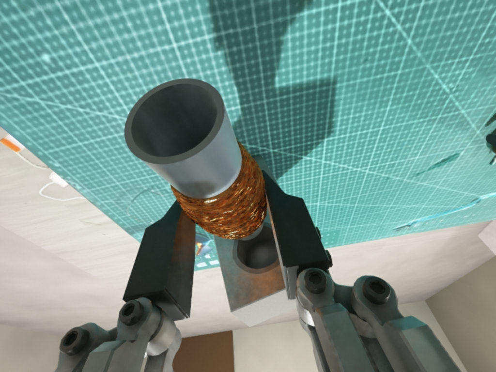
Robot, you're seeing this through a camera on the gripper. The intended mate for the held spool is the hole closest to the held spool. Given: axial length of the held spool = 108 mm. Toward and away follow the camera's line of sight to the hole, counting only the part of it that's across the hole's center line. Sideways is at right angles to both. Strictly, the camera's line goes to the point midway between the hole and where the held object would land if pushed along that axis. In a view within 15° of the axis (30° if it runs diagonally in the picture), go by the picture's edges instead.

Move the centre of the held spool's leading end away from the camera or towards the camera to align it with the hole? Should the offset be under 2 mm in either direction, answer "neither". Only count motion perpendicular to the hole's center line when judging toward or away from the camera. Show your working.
Leading end at (245, 221), hole at (258, 246)
Gap along the axis ≈ 6.0 mm
Pushed straight in, it lands at (247, 226)
Its miss has a component of 22.6 px away from the camera
Scale that way ≈ 1.3 px/mm
Offset = 22.6 / 1.3 = 17.4 mm
So: towards
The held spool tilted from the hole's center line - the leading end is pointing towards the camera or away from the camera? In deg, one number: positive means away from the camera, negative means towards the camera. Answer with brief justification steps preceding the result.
If it were straight, the held spool would be seen about 35° from end-on
It's seen about 16° from end-on
Its tail end leans 35 - 16 = 19° towards the camera, so its leading end points away from the camera
So: 19
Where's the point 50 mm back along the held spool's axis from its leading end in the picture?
(229, 197)
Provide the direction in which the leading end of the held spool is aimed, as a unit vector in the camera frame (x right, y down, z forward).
[0.14, 0.38, 0.91]
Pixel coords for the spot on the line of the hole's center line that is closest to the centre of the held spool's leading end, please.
(256, 241)
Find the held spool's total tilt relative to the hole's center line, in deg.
19 deg
